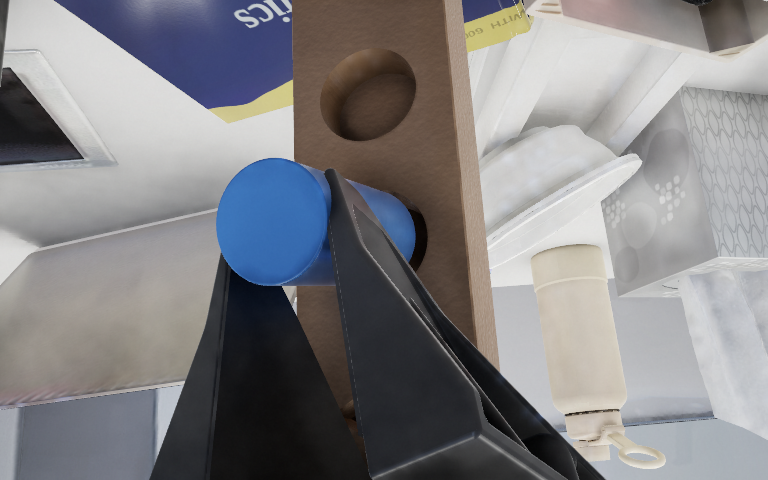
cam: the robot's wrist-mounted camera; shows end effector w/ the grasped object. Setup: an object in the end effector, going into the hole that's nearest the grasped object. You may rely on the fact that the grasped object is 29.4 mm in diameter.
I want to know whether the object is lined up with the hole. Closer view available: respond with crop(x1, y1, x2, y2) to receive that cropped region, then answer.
crop(220, 10, 510, 300)
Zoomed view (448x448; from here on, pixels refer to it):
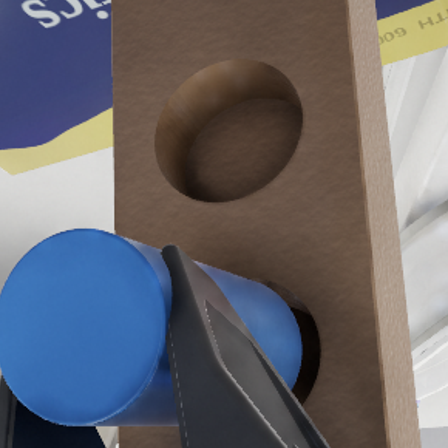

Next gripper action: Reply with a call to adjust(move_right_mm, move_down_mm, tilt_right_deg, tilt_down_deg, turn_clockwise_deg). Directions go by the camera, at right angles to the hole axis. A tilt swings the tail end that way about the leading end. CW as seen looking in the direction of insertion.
adjust(0.1, 0.3, 4, -12, 0)

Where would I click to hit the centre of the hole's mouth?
[239, 357]

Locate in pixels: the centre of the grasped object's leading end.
[233, 352]

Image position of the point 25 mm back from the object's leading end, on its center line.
[178, 343]

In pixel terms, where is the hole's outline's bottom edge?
[238, 440]

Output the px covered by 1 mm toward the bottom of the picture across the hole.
4.8

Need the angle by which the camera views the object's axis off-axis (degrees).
23 degrees

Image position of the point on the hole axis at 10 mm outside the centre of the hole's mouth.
[221, 343]

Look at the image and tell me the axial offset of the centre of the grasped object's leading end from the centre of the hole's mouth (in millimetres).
3.3 mm

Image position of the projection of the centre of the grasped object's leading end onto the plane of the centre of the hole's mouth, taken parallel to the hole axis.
[238, 356]

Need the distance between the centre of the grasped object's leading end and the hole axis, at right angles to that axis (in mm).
0.3 mm
